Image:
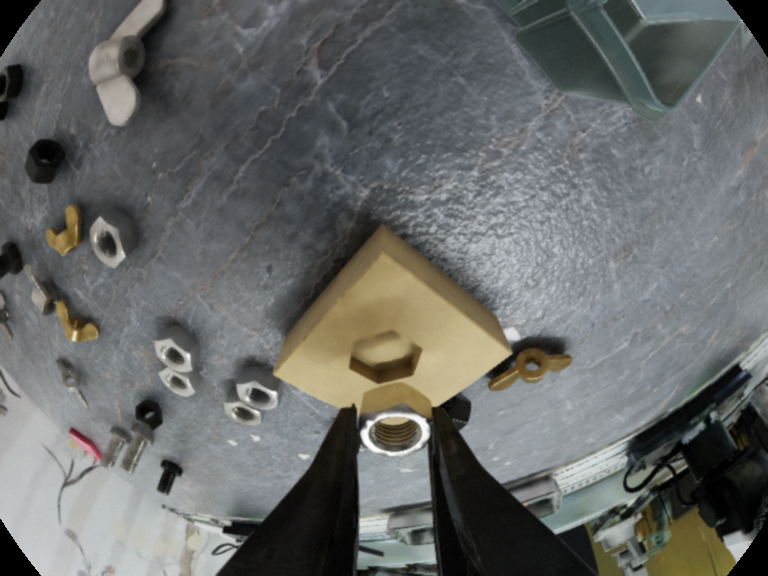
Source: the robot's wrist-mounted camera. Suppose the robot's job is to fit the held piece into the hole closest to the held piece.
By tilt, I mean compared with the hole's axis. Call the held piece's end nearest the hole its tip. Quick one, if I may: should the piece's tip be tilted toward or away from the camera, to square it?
Toward
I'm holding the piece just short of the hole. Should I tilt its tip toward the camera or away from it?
Toward the camera.
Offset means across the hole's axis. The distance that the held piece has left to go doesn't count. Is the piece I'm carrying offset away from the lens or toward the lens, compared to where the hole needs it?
It's offset away from the lens.
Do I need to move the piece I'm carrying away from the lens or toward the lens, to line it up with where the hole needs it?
I need to move it toward the lens.
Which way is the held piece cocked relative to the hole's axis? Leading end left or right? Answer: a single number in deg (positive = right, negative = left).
0
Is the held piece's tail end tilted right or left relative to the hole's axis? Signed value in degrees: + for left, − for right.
0
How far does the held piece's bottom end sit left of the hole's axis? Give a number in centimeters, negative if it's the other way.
-0.3
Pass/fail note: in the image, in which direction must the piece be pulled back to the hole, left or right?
Left
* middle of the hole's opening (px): [384, 359]
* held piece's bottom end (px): [393, 408]
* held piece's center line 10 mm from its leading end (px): [394, 428]
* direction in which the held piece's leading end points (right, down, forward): [-0.01, -0.34, 0.94]
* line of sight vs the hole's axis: 46 degrees
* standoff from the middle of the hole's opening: 2.0 cm
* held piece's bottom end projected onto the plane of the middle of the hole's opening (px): [392, 369]
